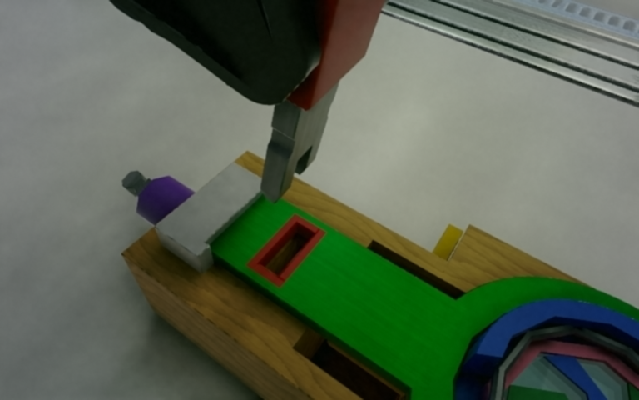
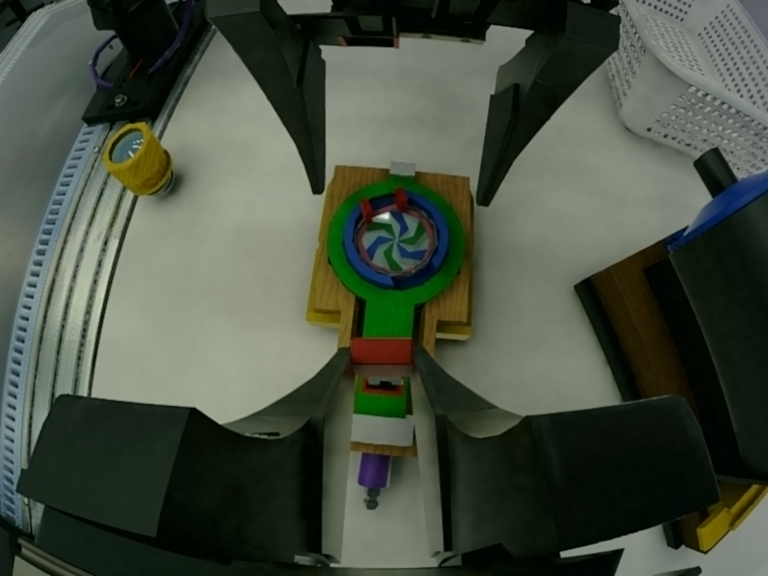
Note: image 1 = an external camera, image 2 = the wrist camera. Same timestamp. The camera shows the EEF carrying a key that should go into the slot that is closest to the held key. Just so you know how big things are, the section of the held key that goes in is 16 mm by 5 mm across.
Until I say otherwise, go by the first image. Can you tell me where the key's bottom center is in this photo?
(286, 183)
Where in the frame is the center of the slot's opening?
(287, 248)
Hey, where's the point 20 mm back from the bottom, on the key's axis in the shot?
(302, 119)
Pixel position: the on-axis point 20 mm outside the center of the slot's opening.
(288, 203)
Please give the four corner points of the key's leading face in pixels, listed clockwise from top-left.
(296, 162), (307, 169), (274, 206), (262, 199)
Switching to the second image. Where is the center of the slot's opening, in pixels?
(382, 383)
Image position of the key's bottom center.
(386, 381)
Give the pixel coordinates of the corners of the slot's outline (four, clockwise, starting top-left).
(367, 376), (399, 379), (398, 391), (366, 388)
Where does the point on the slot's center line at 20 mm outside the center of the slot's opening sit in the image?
(382, 382)
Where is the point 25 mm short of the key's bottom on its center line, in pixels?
(384, 368)
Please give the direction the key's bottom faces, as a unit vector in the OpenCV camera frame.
[0.03, 0.43, 0.90]
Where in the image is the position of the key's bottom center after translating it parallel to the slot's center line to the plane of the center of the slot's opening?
(385, 383)
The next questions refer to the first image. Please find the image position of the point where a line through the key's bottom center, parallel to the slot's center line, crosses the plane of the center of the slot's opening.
(286, 252)
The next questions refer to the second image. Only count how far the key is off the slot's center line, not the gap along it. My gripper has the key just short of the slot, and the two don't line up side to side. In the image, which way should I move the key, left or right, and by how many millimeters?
Left, 2 mm
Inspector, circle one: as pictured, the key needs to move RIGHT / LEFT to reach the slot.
Left
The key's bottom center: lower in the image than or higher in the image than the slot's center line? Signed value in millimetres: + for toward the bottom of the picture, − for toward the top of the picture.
0
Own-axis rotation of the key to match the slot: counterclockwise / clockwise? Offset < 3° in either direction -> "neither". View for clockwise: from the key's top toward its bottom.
clockwise
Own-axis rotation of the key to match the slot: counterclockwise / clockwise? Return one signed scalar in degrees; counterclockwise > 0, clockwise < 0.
-5
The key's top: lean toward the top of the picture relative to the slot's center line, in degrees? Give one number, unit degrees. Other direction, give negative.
+9
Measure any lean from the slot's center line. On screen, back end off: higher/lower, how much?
Higher, 9°
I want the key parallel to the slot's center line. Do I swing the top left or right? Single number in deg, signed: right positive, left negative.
+2
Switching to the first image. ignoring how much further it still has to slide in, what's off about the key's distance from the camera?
it's too close
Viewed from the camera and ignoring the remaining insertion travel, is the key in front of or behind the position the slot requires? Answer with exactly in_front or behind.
in_front
